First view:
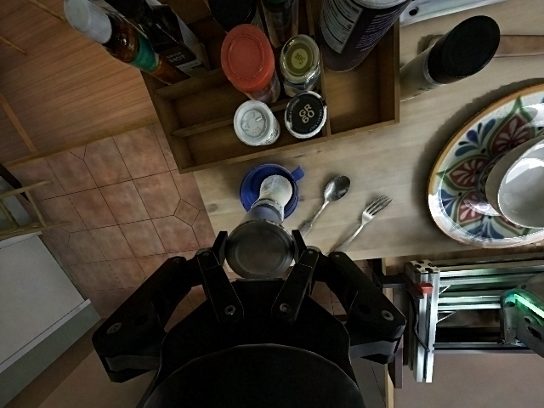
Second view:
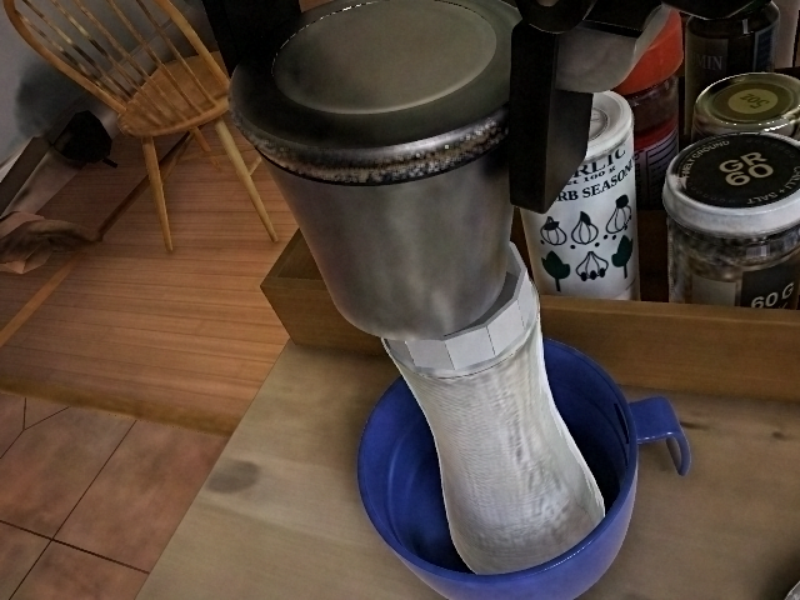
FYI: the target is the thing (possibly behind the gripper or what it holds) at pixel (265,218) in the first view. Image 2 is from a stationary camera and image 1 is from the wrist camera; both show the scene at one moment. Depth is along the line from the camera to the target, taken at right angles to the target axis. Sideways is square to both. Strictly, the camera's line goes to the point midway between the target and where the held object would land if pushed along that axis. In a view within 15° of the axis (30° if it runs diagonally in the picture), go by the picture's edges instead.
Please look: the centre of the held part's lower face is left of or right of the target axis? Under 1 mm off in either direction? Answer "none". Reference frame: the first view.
Left

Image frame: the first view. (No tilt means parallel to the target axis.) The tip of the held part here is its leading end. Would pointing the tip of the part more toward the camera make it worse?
No

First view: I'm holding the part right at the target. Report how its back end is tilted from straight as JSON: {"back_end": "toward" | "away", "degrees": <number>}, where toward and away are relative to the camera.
{"back_end": "toward", "degrees": 5}

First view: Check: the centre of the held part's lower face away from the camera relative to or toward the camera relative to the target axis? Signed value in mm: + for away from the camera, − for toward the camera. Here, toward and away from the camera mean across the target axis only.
7

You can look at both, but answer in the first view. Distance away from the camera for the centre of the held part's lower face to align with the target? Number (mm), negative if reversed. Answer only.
-7

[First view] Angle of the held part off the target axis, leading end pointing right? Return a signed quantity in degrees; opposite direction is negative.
-9
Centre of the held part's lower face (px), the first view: (260, 224)
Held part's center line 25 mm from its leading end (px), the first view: (260, 234)
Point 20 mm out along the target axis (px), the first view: (262, 225)
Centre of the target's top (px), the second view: (447, 280)
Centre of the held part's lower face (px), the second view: (416, 271)
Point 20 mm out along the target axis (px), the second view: (428, 225)
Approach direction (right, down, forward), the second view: [0.28, 0.68, 0.67]
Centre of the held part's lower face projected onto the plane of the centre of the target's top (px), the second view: (423, 290)
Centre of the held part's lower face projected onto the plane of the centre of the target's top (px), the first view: (261, 222)
